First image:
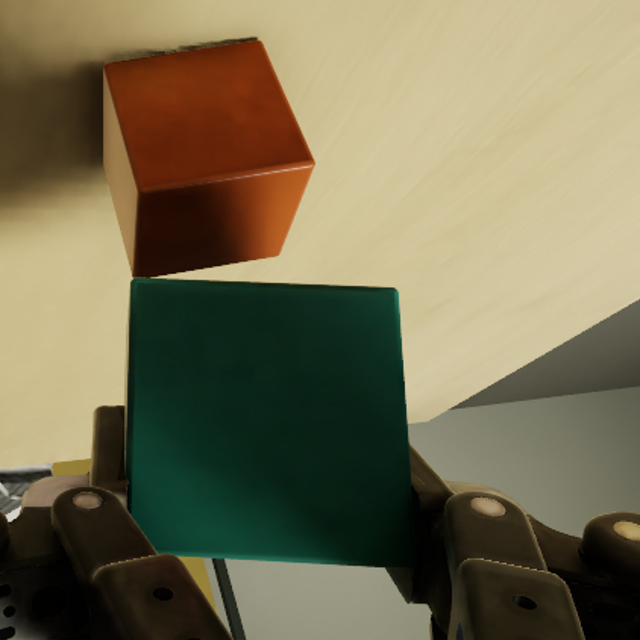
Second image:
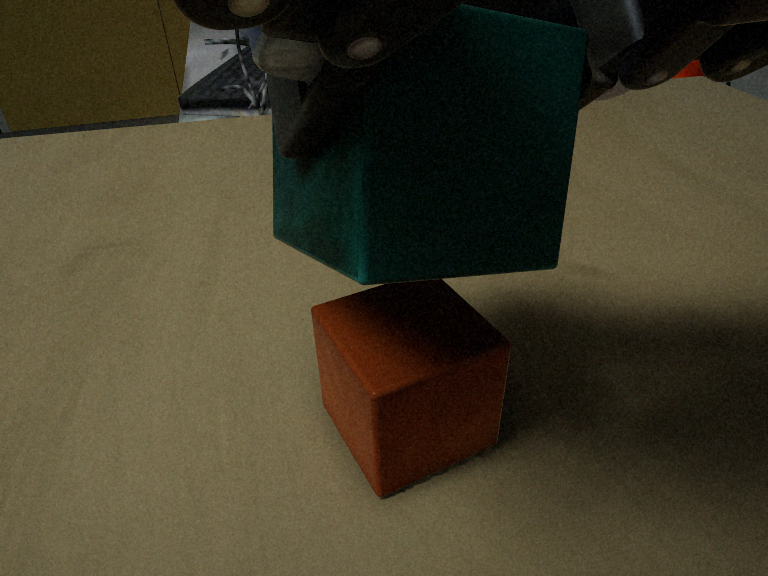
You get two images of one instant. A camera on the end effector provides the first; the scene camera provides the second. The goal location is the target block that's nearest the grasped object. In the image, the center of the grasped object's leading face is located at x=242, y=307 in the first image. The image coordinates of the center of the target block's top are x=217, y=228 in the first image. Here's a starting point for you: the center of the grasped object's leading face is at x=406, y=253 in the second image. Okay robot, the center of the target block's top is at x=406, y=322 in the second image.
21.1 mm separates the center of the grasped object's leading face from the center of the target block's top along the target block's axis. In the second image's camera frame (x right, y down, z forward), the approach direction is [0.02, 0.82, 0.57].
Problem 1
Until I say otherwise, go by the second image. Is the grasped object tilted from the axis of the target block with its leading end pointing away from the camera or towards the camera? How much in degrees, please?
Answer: 20° towards
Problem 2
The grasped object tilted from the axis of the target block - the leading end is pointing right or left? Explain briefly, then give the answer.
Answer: Leading end at x=406, y=253
30 mm back along its center line: x=416, y=123
If it were straight, that would be at x=406, y=131
The difference has a component of 9.4 px right
At about 4.6 px/mm, that's 9.4 / 4.6 = 2.0 mm
Its back end leans asin(2.0 / 30) = 4° that way, so its leading end points left
=> left
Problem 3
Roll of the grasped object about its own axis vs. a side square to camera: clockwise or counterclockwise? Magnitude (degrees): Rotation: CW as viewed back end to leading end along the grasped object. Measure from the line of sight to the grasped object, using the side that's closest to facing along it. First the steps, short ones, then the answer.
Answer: Across its leading end, its midline runs from x=308, y=259 to x=488, y=249
Square to the camera, that would run from x=302, y=246 to x=512, y=260
So it's rolled about 32° counterclockwise
=> 32° counterclockwise
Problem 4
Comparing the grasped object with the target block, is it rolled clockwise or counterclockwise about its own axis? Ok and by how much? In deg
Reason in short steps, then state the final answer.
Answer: Across its leading end, its midline runs from x=308, y=259 to x=488, y=249
Matched to the target block, that would run from x=306, y=258 to x=491, y=249
So it's rolled about 2° counterclockwise
=> 2° counterclockwise
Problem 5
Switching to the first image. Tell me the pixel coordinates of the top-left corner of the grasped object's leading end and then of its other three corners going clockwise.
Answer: x=130, y=275, x=402, y=285, x=327, y=331, x=125, y=322
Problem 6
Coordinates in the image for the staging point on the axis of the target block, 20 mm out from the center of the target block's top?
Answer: x=241, y=302
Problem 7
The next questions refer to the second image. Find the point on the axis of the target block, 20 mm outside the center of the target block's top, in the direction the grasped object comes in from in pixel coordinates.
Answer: x=406, y=257
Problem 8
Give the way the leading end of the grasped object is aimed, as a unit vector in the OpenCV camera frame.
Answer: [-0.06, 0.96, 0.26]
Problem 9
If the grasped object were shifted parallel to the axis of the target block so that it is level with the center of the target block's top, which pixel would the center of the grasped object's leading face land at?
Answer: x=406, y=322
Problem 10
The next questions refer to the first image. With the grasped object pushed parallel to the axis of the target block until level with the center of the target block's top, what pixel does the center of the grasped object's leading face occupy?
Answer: x=216, y=228
